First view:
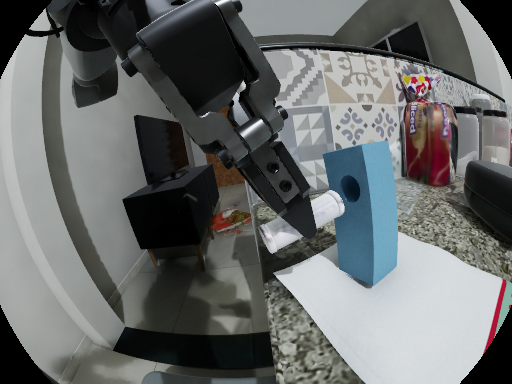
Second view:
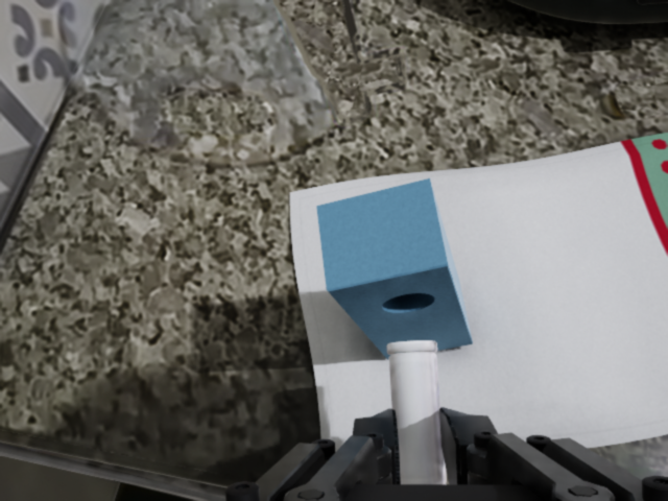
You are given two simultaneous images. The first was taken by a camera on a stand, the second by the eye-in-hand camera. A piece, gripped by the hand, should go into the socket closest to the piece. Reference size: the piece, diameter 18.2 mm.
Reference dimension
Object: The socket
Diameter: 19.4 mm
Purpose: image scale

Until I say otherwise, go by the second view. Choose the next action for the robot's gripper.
Swing the piece's rear end 6° right and 11° toward the camera, pivoting on its leading end. Shift the piece 0.0013 m right and 0.0061 m toward the camera. Then push it straight in.
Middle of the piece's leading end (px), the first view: [335, 202]
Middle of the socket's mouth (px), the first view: [349, 189]
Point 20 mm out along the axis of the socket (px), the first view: [328, 196]
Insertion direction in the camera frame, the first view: [0.92, -0.24, 0.30]
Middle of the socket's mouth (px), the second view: [408, 303]
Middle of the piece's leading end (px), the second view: [411, 342]
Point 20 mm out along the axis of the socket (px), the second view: [417, 356]
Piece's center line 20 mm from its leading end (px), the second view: [415, 399]
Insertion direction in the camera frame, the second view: [-0.11, -0.90, 0.42]
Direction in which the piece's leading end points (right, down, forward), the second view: [-0.04, -0.97, 0.23]
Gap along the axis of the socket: 0.0130 m
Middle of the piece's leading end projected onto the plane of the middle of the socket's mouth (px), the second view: [405, 309]
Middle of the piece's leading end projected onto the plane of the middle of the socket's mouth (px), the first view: [348, 197]
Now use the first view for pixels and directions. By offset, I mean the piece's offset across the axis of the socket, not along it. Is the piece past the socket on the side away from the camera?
Yes
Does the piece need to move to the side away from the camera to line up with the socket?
No
